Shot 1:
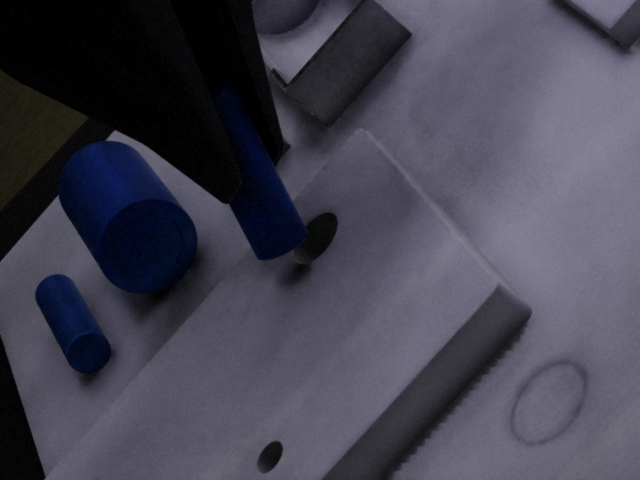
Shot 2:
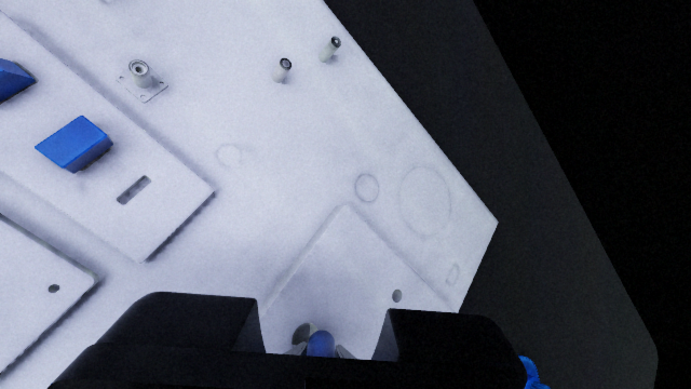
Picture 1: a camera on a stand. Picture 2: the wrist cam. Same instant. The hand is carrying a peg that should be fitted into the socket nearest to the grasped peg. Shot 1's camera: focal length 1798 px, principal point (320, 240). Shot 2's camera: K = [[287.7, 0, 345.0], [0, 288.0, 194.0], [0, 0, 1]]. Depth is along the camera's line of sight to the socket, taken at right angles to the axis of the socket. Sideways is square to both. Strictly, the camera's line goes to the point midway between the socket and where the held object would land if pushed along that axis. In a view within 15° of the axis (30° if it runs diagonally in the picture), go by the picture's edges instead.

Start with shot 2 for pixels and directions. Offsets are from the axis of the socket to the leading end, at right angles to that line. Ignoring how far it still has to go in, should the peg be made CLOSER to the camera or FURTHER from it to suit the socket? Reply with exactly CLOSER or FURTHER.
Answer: CLOSER
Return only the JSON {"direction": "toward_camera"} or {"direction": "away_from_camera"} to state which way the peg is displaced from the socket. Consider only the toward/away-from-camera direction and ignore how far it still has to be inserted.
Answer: {"direction": "away_from_camera"}
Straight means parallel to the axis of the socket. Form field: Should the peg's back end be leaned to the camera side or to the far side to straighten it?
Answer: The back end should be leaned 22° to the far side.
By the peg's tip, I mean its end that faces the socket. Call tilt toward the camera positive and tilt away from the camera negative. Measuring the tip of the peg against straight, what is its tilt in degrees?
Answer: -22°
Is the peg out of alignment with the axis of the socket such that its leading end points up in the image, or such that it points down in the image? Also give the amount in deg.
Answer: 16 degrees up
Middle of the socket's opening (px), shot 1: (315, 237)
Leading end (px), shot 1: (283, 246)
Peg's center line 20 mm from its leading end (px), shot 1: (251, 184)
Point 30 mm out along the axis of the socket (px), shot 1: (239, 179)
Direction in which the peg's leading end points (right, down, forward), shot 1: [0.44, 0.85, 0.28]
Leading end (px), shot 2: (321, 344)
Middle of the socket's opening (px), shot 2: (305, 338)
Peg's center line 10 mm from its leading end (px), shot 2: (320, 350)
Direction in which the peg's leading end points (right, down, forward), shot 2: [-0.05, 0.16, 0.99]
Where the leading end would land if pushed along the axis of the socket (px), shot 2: (316, 340)
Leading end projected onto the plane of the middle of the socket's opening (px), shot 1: (301, 260)
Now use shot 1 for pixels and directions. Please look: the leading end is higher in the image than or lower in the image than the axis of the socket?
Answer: Lower
